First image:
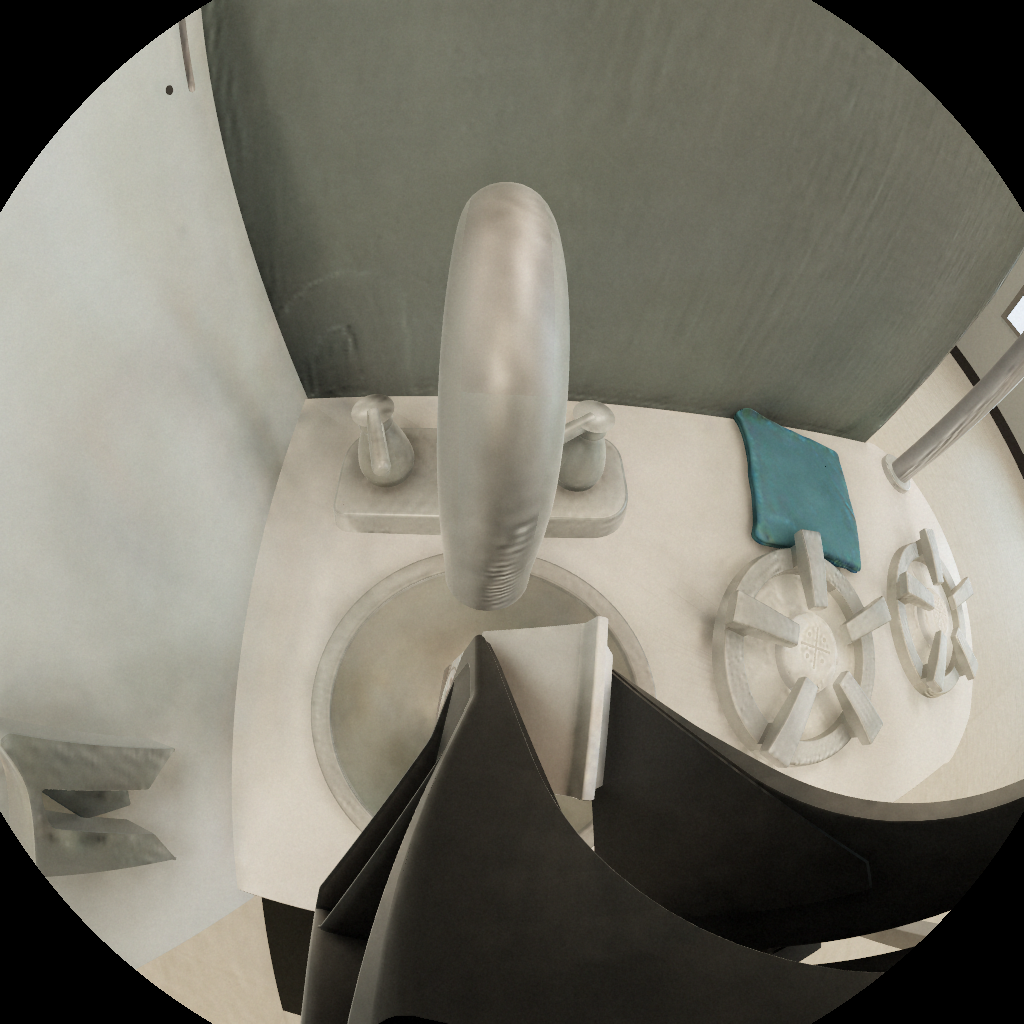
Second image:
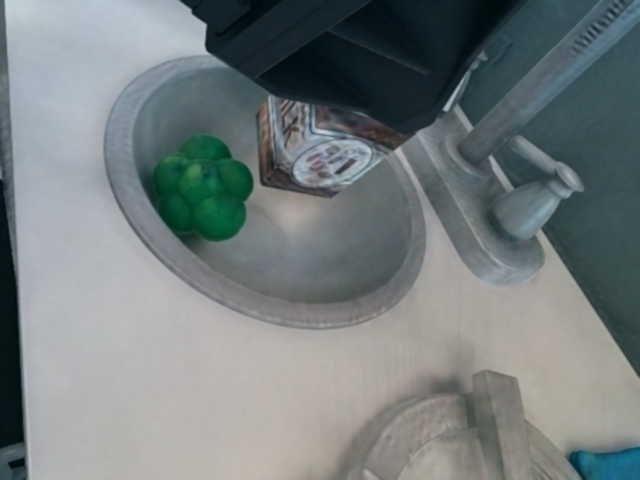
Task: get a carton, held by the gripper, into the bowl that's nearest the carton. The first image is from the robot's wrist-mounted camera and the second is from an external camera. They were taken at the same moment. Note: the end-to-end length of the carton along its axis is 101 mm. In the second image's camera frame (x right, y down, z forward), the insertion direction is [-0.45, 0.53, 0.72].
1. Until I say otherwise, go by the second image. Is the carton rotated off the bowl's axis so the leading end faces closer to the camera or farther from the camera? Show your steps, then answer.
If it were straight, the carton would be seen about 51° from end-on
It's seen about 44° from end-on
Its tail end leans 51 - 44 = 7° closer to the camera, so its leading end points farther from the camera
So: Farther

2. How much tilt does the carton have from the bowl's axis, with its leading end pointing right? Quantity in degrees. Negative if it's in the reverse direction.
-9

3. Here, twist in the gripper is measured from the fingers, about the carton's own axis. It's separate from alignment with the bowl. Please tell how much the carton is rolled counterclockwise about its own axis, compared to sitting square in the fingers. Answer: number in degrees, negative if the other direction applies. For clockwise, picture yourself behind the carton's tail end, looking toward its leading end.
3

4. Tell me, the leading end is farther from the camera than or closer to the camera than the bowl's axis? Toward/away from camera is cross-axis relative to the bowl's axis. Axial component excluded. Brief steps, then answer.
Leading end at (294, 156), bowl at (291, 168)
Gap along the axis ≈ 6.7 mm
Pushed straight in, it lands at (289, 165)
Its miss has a component of 1.2 px farther from the camera
Scale that way ≈ 1.37 px/mm
Offset = 1.2 / 1.37 = 0.9 mm
So: Farther

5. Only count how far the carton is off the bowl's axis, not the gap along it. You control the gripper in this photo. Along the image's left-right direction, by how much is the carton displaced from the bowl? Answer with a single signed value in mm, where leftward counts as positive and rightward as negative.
+1.6 mm
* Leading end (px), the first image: (481, 718)
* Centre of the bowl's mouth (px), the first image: (485, 716)
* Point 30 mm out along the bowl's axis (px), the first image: (487, 717)
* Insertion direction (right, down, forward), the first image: [-0.08, 0.47, 0.88]
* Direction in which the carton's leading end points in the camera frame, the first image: [-0.29, 0.48, 0.83]
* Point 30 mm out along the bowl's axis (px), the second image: (319, 122)
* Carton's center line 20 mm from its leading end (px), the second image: (317, 133)
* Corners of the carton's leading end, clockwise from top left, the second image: (255, 112), (323, 131), (332, 199), (260, 185)
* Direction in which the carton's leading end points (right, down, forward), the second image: [-0.53, 0.34, 0.77]
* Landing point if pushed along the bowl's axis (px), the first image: (481, 717)
